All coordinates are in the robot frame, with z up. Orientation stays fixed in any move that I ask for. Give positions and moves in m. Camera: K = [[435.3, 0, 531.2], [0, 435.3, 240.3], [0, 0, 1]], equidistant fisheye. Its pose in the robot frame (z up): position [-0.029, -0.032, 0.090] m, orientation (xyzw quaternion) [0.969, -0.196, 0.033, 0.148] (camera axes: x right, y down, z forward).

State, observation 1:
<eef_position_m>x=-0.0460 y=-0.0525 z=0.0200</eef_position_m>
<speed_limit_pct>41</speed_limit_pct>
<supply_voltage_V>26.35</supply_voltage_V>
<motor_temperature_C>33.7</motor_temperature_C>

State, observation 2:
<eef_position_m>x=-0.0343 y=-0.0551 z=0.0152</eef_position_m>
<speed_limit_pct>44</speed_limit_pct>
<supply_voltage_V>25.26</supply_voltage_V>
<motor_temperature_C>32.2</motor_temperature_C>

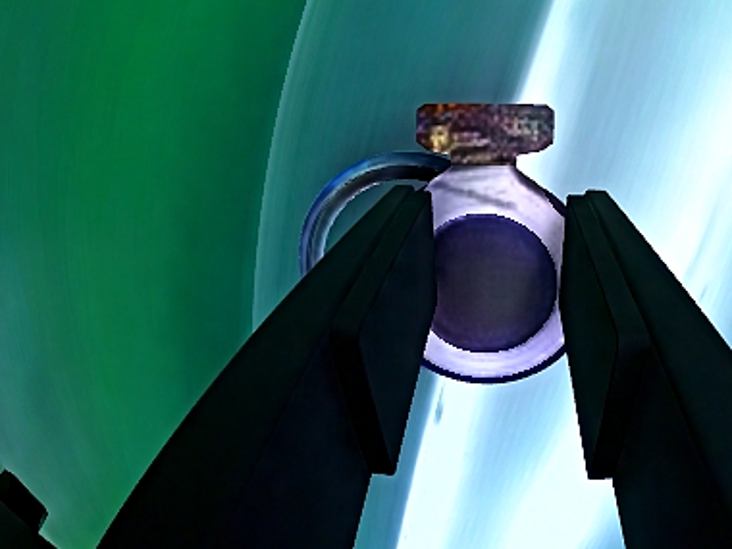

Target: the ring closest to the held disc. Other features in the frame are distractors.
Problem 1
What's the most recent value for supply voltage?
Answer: 25.26 V
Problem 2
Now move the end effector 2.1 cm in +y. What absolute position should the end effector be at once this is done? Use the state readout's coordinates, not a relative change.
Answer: x=-0.0343 y=-0.0341 z=0.0152
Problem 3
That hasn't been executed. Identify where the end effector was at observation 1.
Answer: x=-0.0460 y=-0.0525 z=0.0200
